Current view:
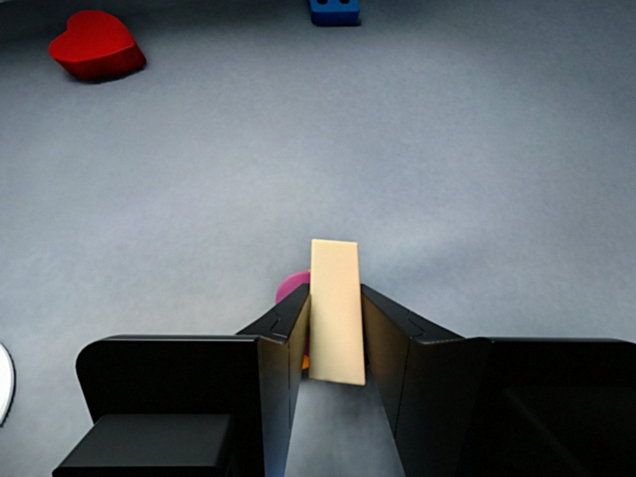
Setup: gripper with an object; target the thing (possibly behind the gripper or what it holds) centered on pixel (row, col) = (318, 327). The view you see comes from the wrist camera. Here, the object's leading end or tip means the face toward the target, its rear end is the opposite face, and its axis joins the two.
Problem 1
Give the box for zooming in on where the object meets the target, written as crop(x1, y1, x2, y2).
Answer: crop(270, 220, 470, 420)
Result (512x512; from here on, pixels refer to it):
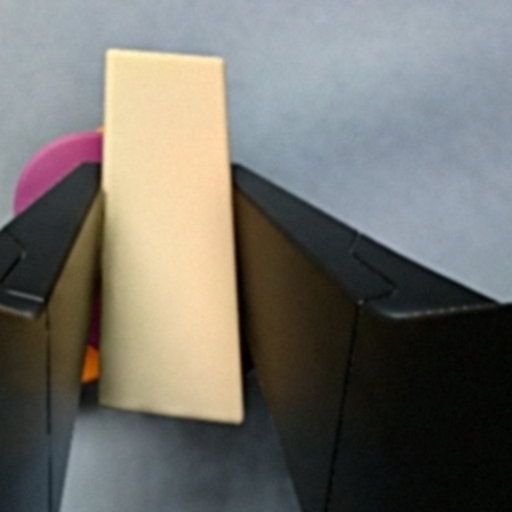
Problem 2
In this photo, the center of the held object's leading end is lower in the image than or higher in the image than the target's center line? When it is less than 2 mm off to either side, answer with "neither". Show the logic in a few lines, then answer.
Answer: Leading end at [156, 218], target at [145, 252]
Gap along the axis ≈ 1.3 mm
Pushed straight on, it lands at [156, 217]
Its miss has a component of 34.6 px toward the top of the picture
Scale that way ≈ 5.1 px/mm
Offset = 34.6 / 5.1 = 6.8 mm
Answer: Higher
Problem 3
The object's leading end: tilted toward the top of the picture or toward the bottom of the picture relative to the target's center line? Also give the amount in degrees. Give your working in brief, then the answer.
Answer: Leading end at [156, 218]
20 mm back along its center line: [168, 220]
If it were straight, that would be at [170, 222]
The difference has a component of 1.8 px toward the top of the picture
At about 6.12 px/mm, that's 1.8 / 6.12 = 0.3 mm
Its rear end leans asin(0.3 / 20) = 1° that way, so its leading end points toward the bottom of the picture
Answer: Down, 1°
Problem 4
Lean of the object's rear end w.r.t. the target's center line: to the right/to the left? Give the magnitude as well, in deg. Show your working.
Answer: Leading end at [156, 218]
20 mm back along its center line: [168, 220]
If it were straight, that would be at [170, 222]
The difference has a component of 2.1 px to the left
At about 5.8 px/mm, that's 2.1 / 5.8 = 0.4 mm
Its rear end leans asin(0.4 / 20) = 1° that way, so its leading end points to the right
Answer: Left, 1°
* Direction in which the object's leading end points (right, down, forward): [-0.04, 0.27, 0.96]
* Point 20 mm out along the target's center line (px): [157, 264]
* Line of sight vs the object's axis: 6°
